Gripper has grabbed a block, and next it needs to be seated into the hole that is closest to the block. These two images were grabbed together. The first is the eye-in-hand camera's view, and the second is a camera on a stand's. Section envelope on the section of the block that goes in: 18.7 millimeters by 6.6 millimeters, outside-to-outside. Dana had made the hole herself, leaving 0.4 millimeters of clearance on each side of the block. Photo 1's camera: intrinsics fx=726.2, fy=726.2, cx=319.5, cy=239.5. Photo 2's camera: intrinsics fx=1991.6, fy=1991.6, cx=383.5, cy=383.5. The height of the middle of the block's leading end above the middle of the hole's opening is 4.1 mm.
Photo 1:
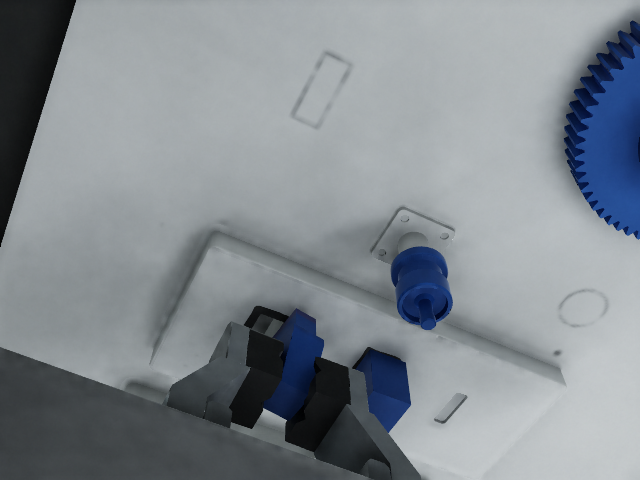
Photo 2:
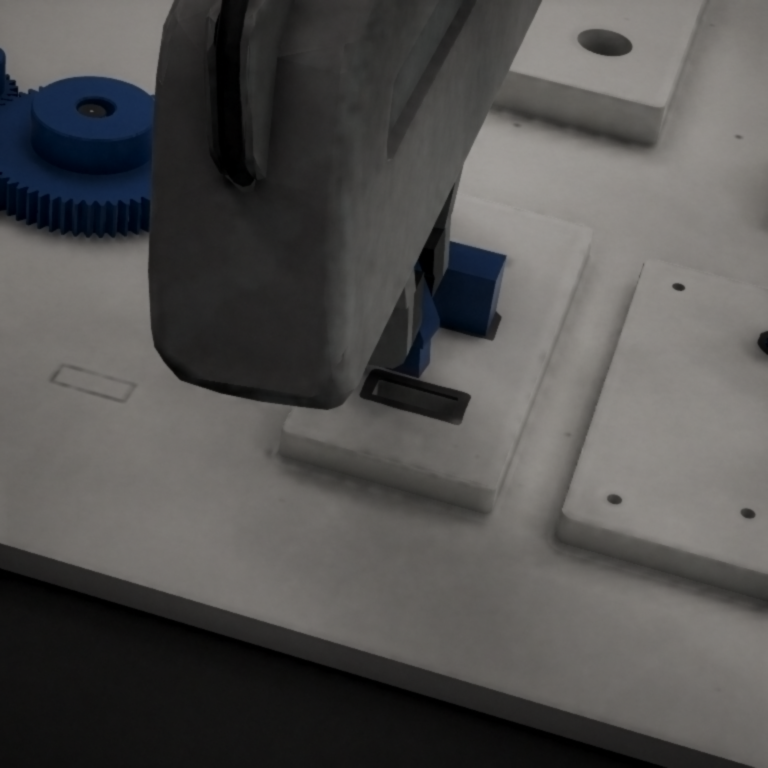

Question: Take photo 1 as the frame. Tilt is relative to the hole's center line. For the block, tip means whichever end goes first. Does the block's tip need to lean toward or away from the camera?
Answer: It needs to lean toward the camera.
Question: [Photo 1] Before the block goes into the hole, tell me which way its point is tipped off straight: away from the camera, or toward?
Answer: Away
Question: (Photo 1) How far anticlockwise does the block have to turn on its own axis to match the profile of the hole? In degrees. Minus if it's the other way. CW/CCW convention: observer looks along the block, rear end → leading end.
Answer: +8
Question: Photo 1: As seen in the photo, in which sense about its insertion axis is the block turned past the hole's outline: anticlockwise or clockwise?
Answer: clockwise
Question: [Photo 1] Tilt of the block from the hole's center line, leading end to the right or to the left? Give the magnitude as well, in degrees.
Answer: 0°
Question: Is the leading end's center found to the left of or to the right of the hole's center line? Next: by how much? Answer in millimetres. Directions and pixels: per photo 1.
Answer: 8 mm right
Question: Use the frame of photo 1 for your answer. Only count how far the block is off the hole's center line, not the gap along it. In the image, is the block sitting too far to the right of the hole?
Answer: Yes
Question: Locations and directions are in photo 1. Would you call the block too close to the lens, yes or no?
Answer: Yes
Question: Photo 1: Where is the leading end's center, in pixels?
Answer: (287, 336)
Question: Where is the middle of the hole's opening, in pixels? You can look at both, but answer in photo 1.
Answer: (258, 340)
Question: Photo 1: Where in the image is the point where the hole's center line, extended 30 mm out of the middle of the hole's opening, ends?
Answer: (249, 421)
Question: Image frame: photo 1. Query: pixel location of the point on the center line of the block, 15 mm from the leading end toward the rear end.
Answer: (285, 371)
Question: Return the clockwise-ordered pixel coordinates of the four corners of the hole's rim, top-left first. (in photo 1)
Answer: (260, 313), (284, 322), (256, 367), (233, 358)
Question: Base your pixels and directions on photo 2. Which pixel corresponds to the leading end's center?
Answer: (387, 359)
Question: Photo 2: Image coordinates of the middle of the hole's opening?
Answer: (415, 396)
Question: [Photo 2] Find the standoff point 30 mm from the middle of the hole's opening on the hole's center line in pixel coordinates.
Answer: (433, 291)
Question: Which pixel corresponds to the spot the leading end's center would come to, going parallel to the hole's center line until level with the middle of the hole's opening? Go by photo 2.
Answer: (385, 373)
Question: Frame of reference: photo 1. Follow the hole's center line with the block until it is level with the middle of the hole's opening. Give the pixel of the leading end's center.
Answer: (287, 326)
